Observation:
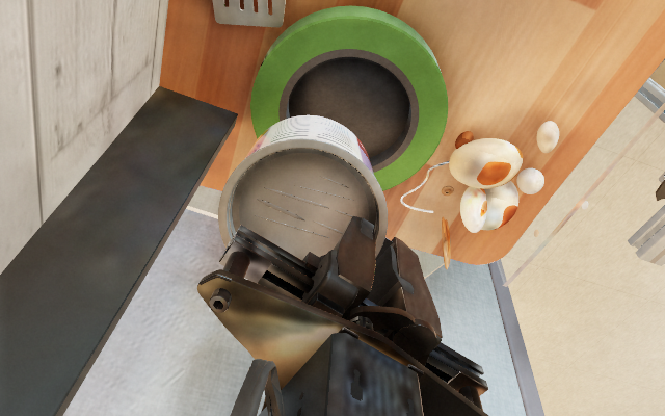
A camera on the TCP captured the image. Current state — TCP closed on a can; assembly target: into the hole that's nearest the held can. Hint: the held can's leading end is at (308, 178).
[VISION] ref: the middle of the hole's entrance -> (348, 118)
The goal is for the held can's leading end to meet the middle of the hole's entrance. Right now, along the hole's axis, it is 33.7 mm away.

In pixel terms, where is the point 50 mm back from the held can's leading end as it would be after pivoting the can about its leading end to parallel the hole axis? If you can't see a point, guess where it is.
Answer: (298, 248)
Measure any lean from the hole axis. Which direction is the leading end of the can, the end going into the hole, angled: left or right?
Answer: left
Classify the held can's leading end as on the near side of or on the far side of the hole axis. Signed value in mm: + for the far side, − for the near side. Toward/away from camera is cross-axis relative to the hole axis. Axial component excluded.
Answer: 17.3
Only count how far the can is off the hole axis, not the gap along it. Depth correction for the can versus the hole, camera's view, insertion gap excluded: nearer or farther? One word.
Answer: nearer
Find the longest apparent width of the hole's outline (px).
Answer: 125 px
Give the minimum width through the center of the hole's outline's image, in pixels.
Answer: 113 px
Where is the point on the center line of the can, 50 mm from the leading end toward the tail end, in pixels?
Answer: (304, 218)
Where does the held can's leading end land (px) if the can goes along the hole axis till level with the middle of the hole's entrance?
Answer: (313, 144)
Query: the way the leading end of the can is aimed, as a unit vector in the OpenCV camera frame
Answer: [-0.01, -0.37, 0.93]
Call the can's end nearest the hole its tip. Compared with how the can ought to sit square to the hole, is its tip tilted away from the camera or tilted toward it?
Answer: Away from the camera
